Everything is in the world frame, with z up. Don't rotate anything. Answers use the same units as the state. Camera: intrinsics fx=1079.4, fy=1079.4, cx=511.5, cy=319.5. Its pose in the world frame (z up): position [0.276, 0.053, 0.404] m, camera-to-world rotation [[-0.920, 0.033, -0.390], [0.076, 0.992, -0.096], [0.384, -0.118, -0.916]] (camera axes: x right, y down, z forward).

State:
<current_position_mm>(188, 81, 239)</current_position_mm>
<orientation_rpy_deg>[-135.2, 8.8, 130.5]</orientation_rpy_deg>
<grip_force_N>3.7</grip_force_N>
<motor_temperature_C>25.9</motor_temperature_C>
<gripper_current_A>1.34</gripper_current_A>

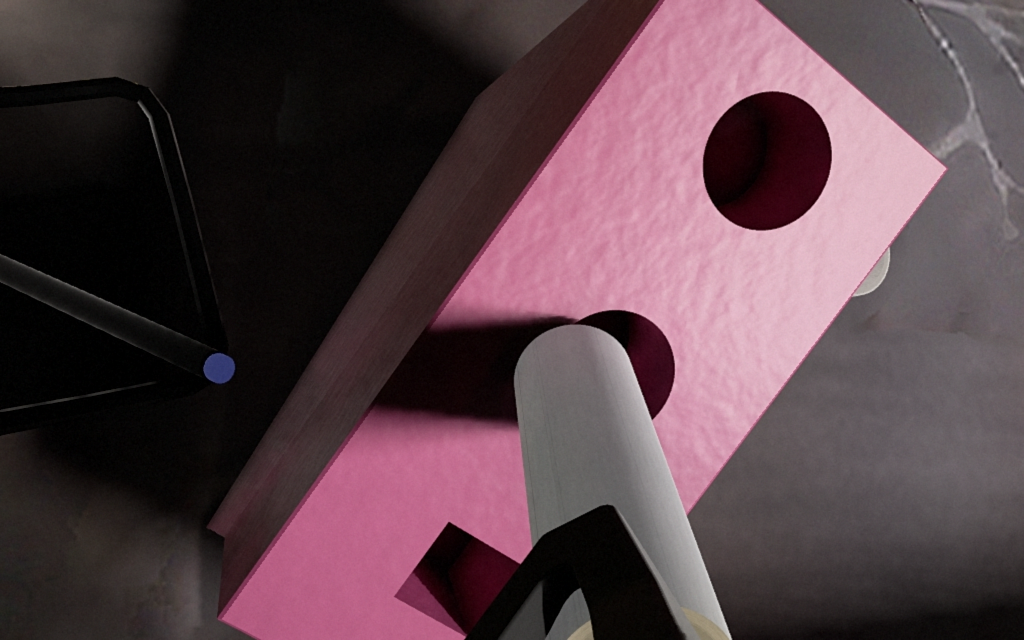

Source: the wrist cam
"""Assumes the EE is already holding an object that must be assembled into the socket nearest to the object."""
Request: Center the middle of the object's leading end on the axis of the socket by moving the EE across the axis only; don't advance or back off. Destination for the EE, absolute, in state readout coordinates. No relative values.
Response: (177, 82, 241)
